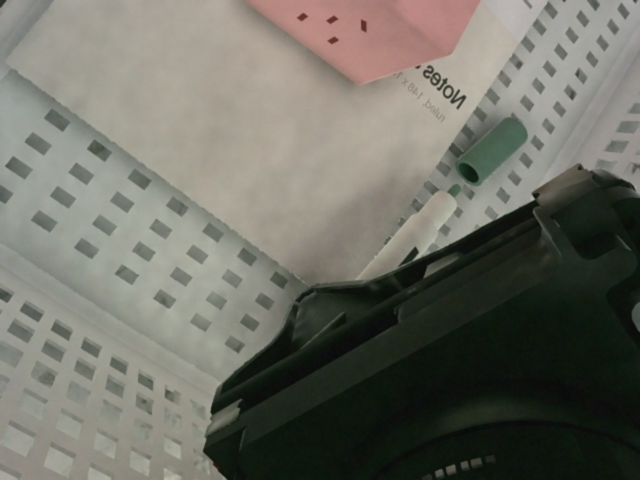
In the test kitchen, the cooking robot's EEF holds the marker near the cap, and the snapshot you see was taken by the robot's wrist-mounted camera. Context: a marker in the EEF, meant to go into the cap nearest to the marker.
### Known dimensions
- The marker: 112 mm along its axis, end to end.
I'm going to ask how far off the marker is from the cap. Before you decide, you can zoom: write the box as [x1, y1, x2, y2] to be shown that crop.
[360, 90, 520, 250]
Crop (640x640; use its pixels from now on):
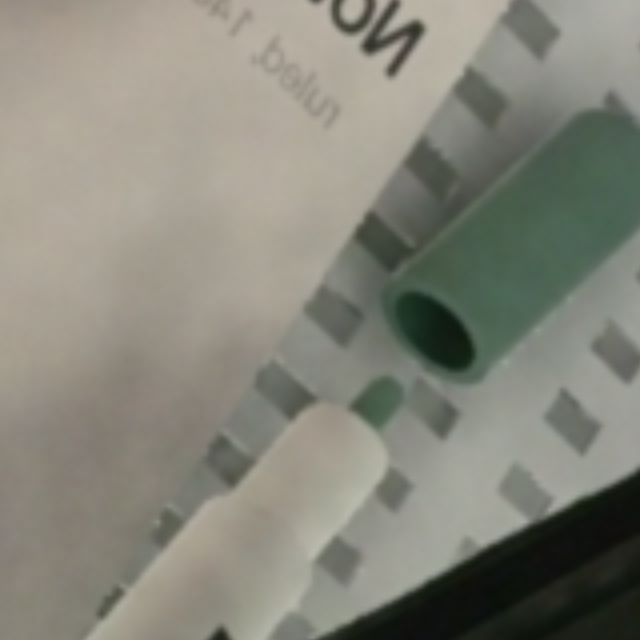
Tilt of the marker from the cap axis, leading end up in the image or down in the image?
up
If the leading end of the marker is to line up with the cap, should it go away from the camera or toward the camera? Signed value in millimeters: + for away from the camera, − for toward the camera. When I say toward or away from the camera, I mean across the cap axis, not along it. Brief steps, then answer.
Leading end at [393, 384], cap at [434, 331]
Gap along the axis ≈ 11.9 mm
Pushed straight in, it lands at [473, 309]
Its miss has a component of 42.7 px toward the camera
Scale that way ≈ 5.29 px/mm
Offset = 42.7 / 5.29 = 8.1 mm
=> 8.1
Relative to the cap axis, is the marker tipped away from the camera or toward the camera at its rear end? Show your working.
If it were straight, the marker would be seen about 61° from end-on
It's seen about 56° from end-on
Its rear end leans 61 - 56 = 5° toward the camera, so its leading end points away from the camera
=> toward
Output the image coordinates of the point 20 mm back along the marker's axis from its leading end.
[276, 521]
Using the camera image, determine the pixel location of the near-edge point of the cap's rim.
[454, 313]
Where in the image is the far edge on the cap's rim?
[416, 349]
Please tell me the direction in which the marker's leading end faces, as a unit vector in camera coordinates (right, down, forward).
[0.64, -0.68, 0.37]
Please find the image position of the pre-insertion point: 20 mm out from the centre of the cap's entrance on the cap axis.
[303, 454]
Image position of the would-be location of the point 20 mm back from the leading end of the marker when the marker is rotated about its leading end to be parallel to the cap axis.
[254, 514]
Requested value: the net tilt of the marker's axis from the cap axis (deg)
8
